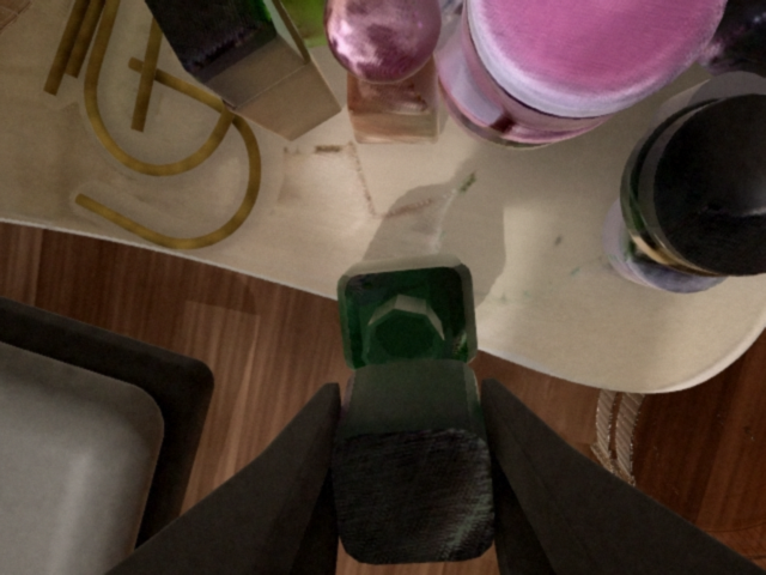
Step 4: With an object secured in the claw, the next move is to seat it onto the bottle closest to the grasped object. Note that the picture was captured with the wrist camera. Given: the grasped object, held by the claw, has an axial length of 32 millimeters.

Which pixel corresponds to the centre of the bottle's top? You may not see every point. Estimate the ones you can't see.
(402, 349)
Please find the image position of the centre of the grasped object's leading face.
(414, 420)
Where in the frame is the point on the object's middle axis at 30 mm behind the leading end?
(413, 492)
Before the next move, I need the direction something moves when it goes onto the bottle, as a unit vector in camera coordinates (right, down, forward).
[0.07, -0.13, 0.99]
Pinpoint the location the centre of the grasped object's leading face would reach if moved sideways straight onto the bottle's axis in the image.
(398, 378)
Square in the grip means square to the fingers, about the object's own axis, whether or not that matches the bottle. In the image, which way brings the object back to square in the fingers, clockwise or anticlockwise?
clockwise
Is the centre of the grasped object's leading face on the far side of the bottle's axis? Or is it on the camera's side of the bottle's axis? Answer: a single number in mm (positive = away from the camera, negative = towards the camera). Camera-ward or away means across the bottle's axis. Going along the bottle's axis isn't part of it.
9.6
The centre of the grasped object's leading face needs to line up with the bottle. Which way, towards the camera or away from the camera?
Towards
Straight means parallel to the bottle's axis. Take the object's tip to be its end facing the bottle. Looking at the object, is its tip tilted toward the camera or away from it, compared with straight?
toward
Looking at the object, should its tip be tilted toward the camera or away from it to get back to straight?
away
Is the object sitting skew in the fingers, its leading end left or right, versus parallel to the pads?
Right
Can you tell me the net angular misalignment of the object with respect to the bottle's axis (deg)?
5°
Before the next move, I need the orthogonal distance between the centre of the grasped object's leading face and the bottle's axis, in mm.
10.6 mm
